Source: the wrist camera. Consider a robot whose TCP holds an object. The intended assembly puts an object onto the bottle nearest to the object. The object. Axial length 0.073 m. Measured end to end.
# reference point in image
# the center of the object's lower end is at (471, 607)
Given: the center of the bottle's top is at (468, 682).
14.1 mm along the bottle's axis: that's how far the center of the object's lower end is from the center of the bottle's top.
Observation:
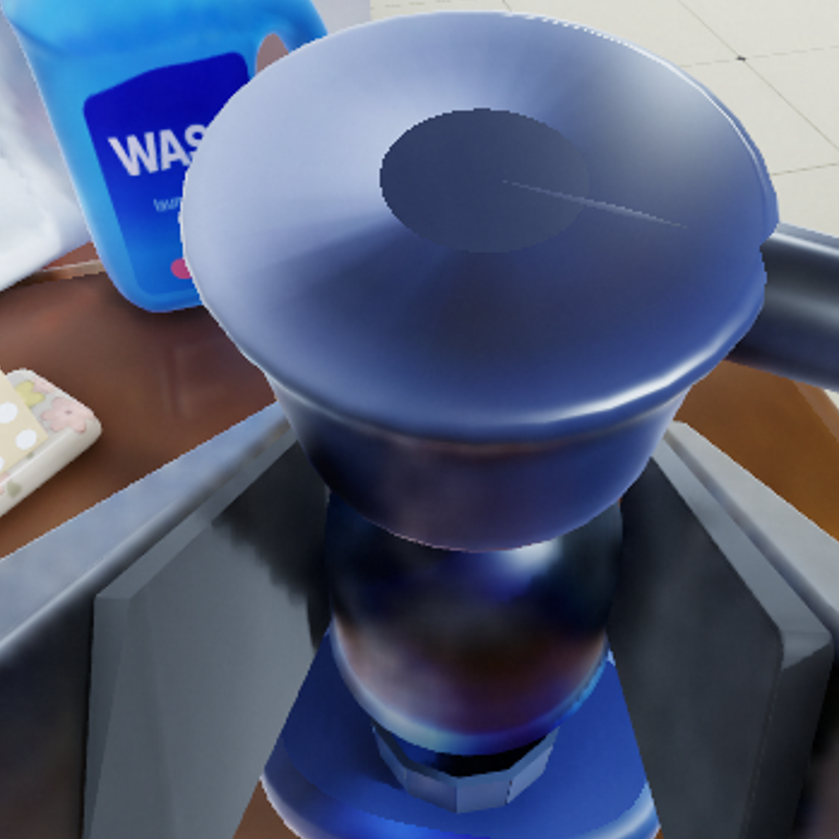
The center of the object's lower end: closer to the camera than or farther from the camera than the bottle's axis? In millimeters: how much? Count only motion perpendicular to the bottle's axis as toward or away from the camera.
6 mm farther

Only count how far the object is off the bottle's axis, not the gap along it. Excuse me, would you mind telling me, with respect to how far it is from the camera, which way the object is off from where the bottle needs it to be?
Too far from the camera

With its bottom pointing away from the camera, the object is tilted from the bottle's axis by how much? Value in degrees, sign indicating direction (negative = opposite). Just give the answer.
7

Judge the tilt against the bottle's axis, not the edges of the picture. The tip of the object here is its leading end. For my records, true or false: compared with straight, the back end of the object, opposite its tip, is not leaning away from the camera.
True

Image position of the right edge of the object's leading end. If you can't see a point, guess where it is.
(613, 614)

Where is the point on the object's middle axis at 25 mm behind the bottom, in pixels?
(474, 534)

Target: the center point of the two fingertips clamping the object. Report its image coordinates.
(475, 526)

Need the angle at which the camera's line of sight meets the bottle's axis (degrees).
21

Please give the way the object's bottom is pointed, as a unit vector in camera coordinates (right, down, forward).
[-0.03, 0.45, 0.89]

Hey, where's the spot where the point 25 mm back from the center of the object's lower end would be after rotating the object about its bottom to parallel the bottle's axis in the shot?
(476, 511)

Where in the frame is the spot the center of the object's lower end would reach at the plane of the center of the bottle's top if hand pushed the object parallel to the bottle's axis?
(469, 647)
